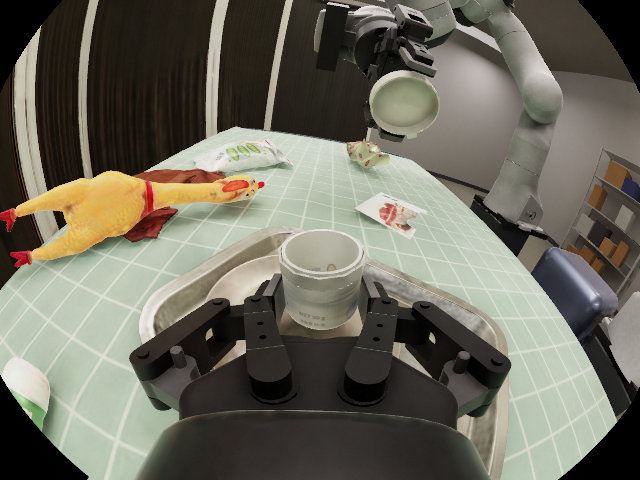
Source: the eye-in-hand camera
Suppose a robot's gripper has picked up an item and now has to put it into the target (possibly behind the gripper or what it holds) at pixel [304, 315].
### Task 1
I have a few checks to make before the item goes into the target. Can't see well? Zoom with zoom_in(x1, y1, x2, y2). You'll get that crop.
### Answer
zoom_in(110, 100, 490, 480)
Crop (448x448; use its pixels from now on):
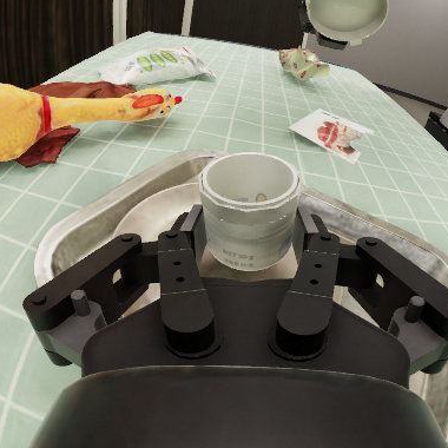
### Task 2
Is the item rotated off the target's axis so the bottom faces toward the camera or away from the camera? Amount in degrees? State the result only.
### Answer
0°
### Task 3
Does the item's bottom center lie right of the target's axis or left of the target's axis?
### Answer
right
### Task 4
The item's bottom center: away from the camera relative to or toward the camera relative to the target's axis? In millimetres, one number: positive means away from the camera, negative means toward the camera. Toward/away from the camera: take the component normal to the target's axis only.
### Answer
+8.4
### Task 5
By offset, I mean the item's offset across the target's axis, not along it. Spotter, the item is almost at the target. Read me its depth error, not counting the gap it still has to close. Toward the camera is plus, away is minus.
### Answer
-8.4 mm
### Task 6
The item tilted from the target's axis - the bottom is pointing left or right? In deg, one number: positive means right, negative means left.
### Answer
+10
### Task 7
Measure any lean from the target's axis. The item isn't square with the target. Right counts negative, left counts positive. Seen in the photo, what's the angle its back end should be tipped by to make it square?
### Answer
-10°
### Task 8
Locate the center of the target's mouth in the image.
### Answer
(229, 254)
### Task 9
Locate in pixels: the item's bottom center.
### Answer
(249, 241)
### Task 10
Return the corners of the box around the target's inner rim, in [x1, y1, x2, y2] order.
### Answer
[109, 182, 340, 370]
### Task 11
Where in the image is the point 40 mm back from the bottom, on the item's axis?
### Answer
(250, 185)
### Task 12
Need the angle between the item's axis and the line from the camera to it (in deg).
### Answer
43°
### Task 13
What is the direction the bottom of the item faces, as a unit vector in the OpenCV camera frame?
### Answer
[0.00, 0.86, 0.52]
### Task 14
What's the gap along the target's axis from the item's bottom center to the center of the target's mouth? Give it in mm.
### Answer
5.5 mm
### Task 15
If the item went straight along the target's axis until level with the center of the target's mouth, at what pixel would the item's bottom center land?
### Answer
(247, 247)
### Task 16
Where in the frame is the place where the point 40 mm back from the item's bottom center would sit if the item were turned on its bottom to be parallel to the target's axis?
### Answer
(263, 187)
